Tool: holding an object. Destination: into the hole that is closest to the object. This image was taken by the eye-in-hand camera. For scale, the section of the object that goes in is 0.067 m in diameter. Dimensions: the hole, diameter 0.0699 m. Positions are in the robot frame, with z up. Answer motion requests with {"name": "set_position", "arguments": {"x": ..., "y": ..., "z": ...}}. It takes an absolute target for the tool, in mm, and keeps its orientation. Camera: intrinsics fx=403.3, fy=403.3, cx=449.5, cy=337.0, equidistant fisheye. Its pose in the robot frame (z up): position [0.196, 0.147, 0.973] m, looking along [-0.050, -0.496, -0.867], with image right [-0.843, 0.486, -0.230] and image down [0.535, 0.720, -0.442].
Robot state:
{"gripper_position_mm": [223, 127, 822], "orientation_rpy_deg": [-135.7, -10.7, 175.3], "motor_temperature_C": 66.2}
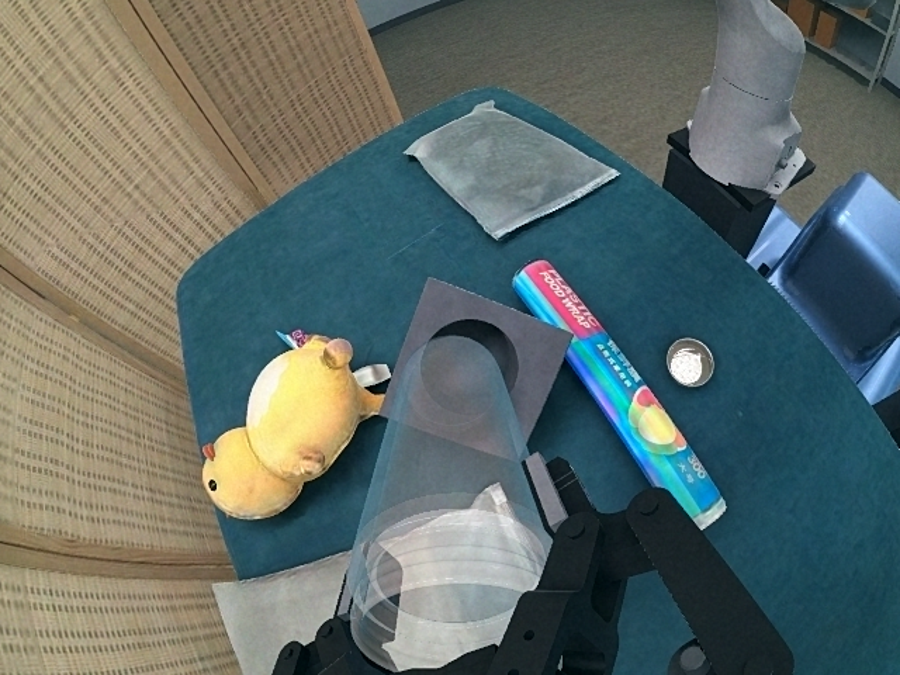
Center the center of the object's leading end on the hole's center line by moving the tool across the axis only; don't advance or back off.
{"name": "set_position", "arguments": {"x": 209, "y": 129, "z": 822}}

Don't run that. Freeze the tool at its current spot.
{"name": "set_position", "arguments": {"x": 223, "y": 127, "z": 822}}
